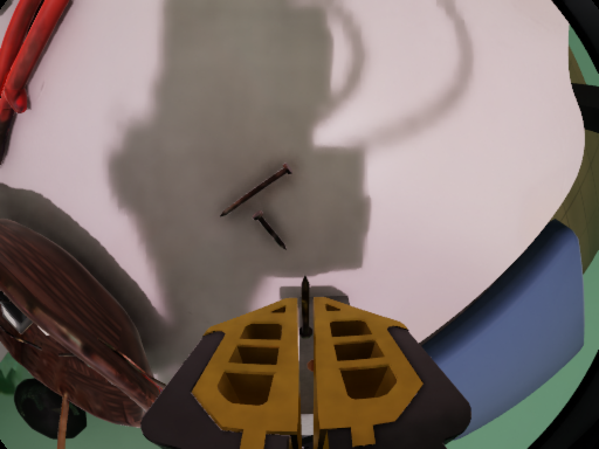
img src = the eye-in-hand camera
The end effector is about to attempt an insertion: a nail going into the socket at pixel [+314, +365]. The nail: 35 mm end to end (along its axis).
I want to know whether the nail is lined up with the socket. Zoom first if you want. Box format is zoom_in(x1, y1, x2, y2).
zoom_in(210, 270, 340, 400)
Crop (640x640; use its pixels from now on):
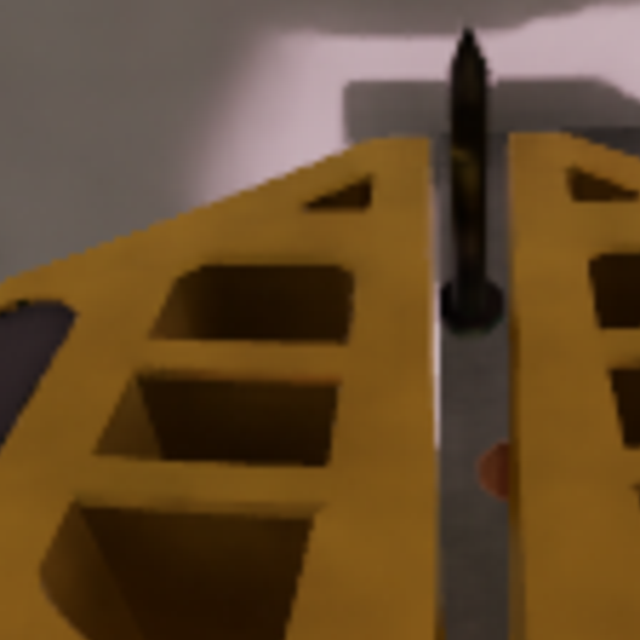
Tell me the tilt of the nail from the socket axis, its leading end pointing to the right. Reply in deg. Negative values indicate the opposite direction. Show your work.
Leading end at (469, 310)
30 mm back along its center line: (468, 76)
If it were straight, that would be at (466, 40)
The difference has a component of 2.7 px to the right
At about 14.21 px/mm, that's 2.7 / 14.21 = 0.2 mm
Its back end leans asin(0.2 / 30) = 0° that way
Final answer: 0
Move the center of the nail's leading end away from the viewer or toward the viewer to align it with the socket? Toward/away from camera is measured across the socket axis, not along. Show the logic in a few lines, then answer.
Leading end at (469, 310), socket at (514, 470)
Gap along the axis ≈ 20.9 mm
Pushed straight in, it lands at (471, 441)
Its miss has a component of 28.4 px away from the viewer
Scale that way ≈ 8.32 px/mm
Offset = 28.4 / 8.32 = 3.4 mm
Final answer: Toward
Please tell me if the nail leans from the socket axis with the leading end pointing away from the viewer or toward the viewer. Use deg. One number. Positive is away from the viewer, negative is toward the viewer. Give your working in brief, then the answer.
Leading end at (469, 310)
30 mm back along its center line: (468, 76)
If it were straight, that would be at (466, 40)
The difference has a component of 33.2 px toward the viewer
At about 8.91 px/mm, that's 33.2 / 8.91 = 3.7 mm
Its back end leans asin(3.7 / 30) = 7° that way, so its leading end points away from the viewer
Final answer: 7
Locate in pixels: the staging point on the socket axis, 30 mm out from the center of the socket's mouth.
(521, 271)
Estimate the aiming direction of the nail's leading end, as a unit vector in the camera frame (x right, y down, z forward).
[0.02, 0.84, 0.54]
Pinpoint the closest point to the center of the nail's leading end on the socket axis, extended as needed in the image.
(519, 341)
